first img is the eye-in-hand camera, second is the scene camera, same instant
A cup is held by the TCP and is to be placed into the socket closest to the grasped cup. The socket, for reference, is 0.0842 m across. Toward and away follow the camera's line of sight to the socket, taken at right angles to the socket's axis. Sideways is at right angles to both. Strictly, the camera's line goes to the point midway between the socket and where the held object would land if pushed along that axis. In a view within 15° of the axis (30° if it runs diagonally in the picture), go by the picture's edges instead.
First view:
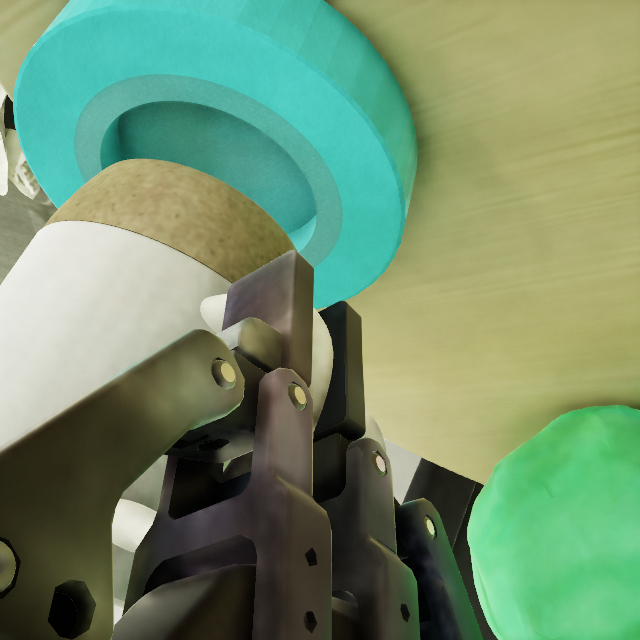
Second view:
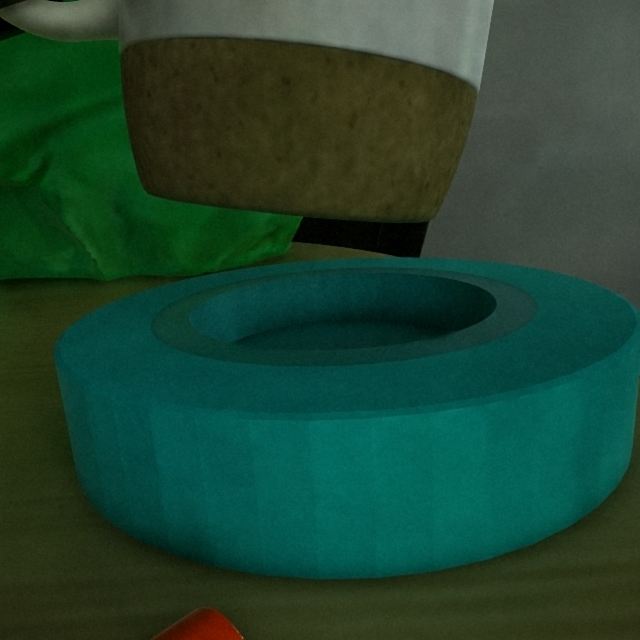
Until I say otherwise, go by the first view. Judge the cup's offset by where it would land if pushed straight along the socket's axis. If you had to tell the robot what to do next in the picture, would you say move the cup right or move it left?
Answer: I'd say move it left.
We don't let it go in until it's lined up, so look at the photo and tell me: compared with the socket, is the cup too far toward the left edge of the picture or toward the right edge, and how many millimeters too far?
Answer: Toward the right edge, 3.7 mm
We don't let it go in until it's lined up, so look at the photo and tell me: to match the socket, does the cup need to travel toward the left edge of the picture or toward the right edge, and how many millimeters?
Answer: Toward the left edge, 3.7 mm
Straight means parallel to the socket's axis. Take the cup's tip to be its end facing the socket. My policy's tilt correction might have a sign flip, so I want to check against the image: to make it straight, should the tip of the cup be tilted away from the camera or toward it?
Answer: The tip should be tilted away from the camera.
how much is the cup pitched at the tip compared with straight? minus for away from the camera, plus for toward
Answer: +8°
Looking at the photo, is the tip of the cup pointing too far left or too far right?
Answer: It's pointing too far right.
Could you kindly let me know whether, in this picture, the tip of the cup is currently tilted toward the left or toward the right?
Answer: The tip is tilted toward the right.
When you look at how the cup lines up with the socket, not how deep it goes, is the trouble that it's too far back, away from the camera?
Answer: No
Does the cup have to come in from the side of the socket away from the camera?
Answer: No
